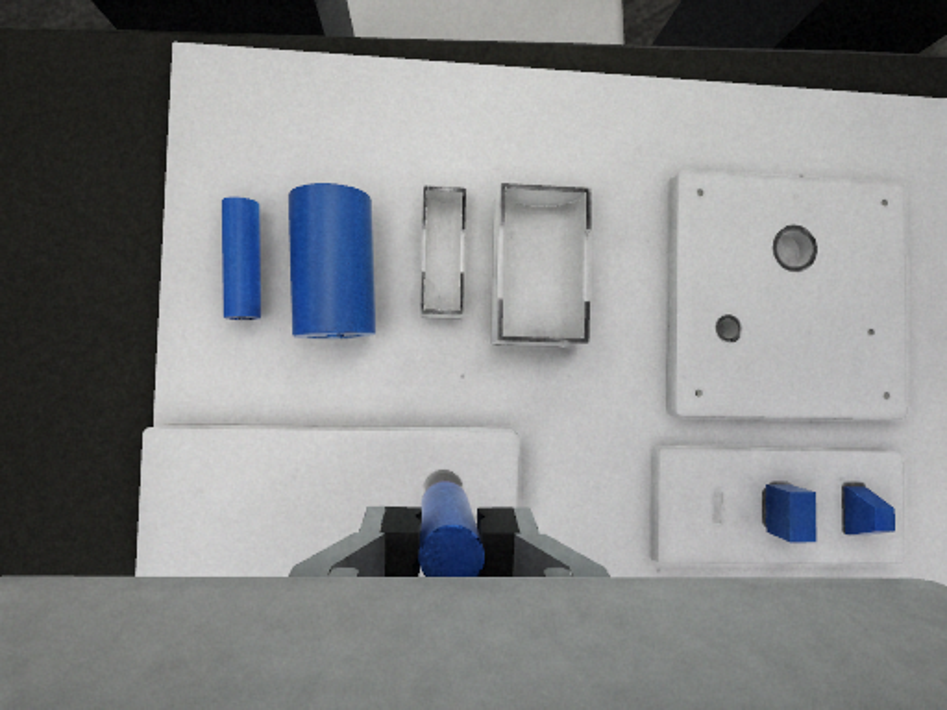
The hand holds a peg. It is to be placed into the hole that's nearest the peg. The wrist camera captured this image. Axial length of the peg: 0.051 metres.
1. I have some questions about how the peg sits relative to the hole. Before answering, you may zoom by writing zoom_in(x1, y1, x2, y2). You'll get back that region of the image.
zoom_in(370, 390, 560, 580)
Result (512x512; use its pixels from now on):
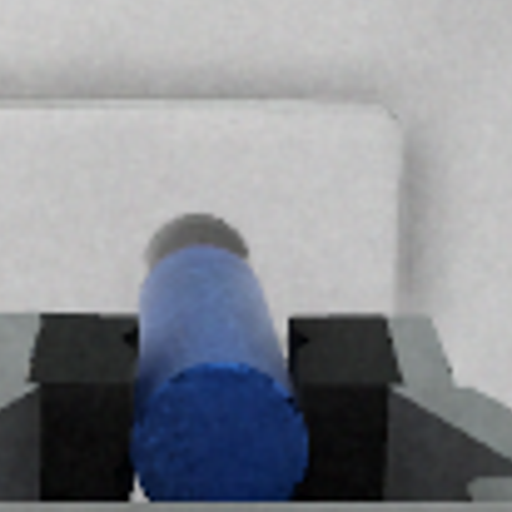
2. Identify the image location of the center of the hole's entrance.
(196, 269)
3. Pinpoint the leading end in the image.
(201, 307)
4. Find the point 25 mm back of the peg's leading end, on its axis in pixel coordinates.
(208, 366)
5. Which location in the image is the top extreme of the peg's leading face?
(201, 242)
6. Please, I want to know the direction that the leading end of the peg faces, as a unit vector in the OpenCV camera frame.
[-0.09, 0.03, 1.00]
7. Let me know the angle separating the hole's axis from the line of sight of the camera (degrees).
12
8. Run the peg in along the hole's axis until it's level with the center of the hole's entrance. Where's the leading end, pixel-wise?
(192, 243)
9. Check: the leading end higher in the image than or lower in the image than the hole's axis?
higher
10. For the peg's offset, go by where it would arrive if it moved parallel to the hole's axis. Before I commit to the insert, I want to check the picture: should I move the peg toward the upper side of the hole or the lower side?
Move it toward the lower side in the picture.
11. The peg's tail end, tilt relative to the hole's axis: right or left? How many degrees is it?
0 degrees
